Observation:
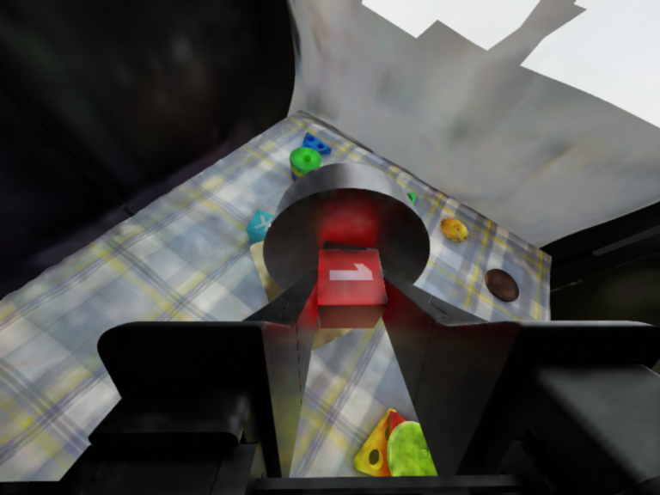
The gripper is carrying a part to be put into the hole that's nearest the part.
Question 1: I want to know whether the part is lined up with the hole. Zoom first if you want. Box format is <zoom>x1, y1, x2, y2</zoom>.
<zoom>290, 210, 430, 350</zoom>
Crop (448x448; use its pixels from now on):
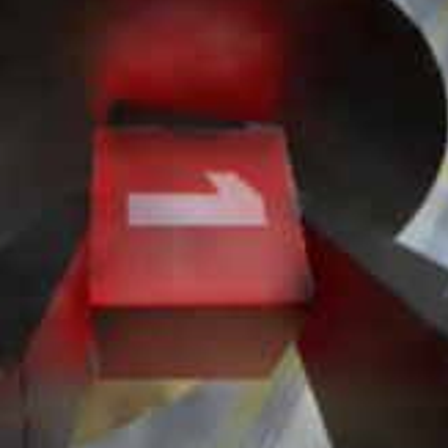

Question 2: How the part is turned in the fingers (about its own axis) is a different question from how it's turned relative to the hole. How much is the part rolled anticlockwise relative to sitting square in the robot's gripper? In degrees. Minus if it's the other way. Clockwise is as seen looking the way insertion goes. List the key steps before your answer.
Across its leading end, its midline runs from (96, 180) to (266, 181)
Square in the fingers, that would run from (96, 180) to (266, 181)
So it's rolled about 0°
So: 0

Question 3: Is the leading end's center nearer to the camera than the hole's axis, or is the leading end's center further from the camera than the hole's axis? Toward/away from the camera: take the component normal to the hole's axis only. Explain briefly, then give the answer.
Leading end at (181, 180), hole at (177, 177)
Gap along the axis ≈ 3.5 mm
Pushed straight in, it lands at (180, 166)
Its miss has a component of 10.6 px nearer to the camera
Scale that way ≈ 3.96 px/mm
Offset = 10.6 / 3.96 = 2.7 mm
So: Nearer

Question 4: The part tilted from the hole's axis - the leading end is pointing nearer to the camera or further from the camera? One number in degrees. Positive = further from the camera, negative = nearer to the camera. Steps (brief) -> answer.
If it were straight, the part would be seen about 46° from end-on
It's seen about 56° from end-on
Its back end leans 56 - 46 = 10° further from the camera, so its leading end points nearer to the camera
So: -10

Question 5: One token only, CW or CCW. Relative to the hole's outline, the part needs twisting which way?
CW

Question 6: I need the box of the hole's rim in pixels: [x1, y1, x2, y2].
[81, 97, 287, 243]

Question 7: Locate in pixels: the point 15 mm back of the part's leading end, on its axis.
(186, 259)

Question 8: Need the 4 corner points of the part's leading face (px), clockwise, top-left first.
(94, 126), (283, 127), (252, 225), (98, 224)

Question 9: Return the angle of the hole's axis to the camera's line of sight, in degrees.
45

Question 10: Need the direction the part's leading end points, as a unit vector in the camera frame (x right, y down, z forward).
[-0.01, -0.78, 0.63]

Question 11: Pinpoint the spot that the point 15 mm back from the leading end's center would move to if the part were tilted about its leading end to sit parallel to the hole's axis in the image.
(185, 249)
